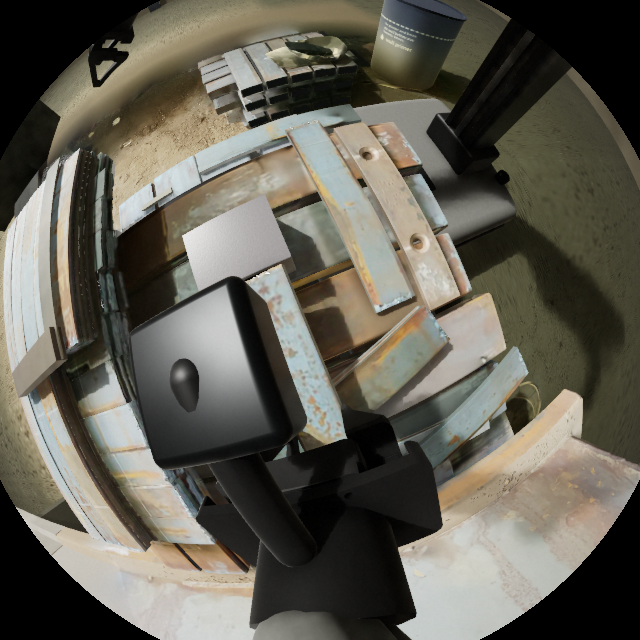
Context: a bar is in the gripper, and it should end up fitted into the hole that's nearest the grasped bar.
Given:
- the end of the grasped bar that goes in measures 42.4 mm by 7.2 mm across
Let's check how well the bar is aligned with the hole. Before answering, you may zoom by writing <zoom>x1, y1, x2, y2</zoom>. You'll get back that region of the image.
<zoom>110, 230, 390, 510</zoom>
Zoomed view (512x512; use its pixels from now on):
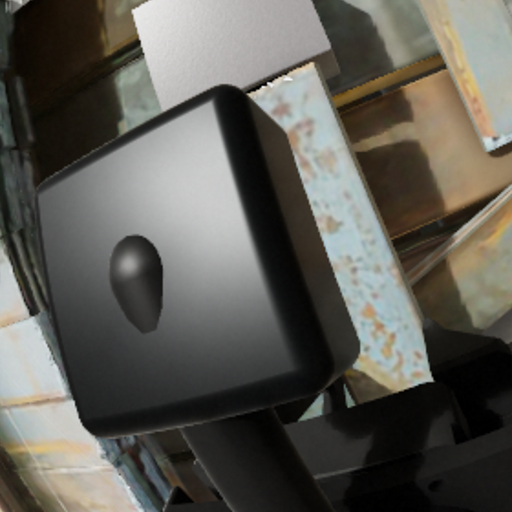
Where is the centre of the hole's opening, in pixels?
(259, 87)
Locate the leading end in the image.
(269, 83)
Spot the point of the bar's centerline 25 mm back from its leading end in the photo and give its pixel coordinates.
(291, 140)
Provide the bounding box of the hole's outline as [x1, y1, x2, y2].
[213, 66, 306, 108]
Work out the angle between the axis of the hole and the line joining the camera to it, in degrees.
75
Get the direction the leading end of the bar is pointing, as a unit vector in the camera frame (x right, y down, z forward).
[-0.38, -0.92, 0.01]
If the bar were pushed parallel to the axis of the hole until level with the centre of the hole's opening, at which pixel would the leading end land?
(266, 75)
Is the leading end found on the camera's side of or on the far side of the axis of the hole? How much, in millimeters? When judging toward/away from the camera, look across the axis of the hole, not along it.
Hard to tell from this view: somewhere between 25.0 mm to the camera's side and 12.0 mm to the camera's side. A closer look or another angle would help.
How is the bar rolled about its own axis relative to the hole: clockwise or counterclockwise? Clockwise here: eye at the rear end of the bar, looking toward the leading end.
Counterclockwise
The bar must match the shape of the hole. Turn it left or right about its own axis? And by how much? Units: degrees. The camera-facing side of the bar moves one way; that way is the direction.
13° right
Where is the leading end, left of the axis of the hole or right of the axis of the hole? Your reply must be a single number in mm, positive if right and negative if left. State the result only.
+4.5
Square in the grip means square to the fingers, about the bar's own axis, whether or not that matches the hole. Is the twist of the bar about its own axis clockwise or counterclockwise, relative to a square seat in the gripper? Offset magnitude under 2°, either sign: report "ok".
Counterclockwise
